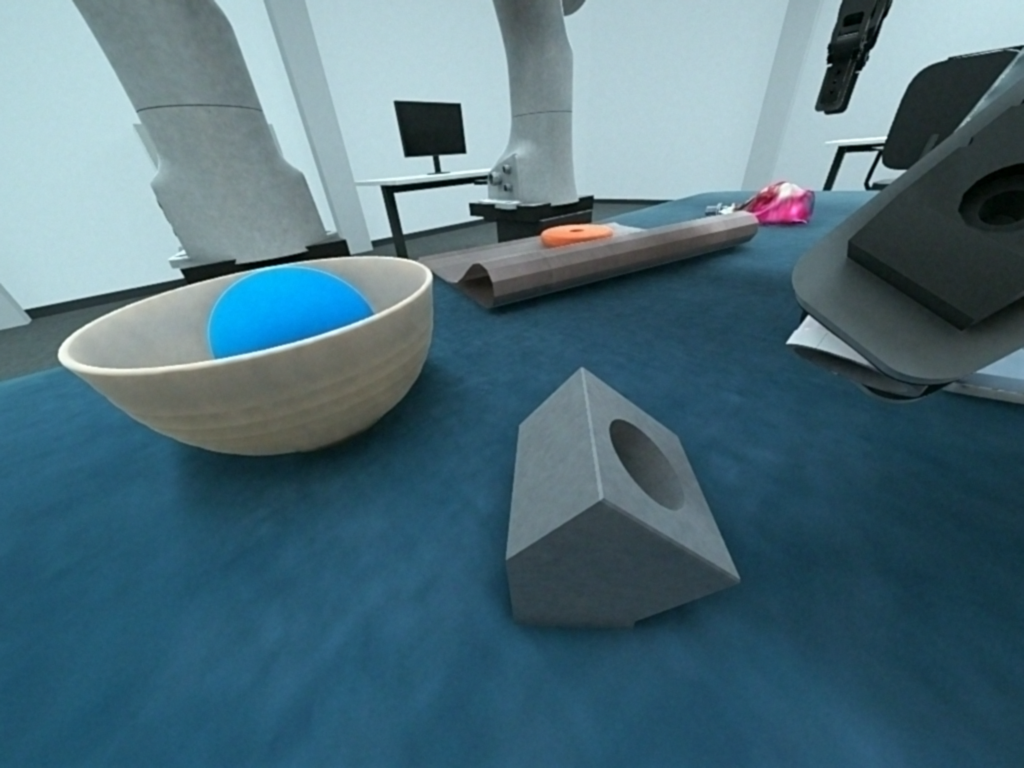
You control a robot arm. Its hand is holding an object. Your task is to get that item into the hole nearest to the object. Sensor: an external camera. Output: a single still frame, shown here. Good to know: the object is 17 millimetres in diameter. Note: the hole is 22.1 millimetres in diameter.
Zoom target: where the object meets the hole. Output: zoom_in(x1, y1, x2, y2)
zoom_in(430, 150, 970, 690)
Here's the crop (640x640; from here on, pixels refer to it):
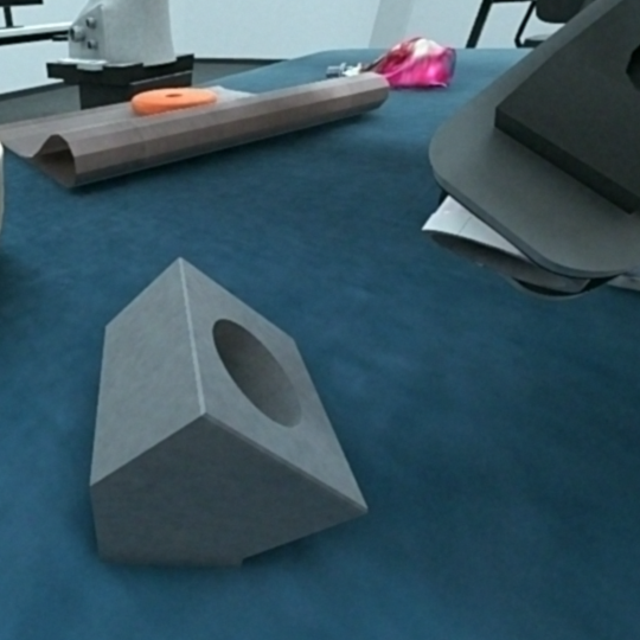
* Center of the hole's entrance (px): (257, 368)
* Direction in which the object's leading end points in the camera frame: [-0.44, 0.87, 0.23]
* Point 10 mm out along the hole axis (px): (303, 338)
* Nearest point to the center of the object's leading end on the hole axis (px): (462, 234)
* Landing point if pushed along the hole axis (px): (271, 392)
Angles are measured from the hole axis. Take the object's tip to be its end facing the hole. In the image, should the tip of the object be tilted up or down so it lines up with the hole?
up
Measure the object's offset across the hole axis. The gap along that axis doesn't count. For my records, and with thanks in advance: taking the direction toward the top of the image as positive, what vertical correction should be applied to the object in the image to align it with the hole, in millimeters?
+5 mm
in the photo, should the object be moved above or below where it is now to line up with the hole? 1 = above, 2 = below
1
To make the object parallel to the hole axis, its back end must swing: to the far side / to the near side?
Near side
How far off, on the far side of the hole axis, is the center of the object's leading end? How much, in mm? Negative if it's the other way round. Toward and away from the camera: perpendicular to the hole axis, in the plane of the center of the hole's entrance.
-1
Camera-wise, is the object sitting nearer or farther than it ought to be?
nearer
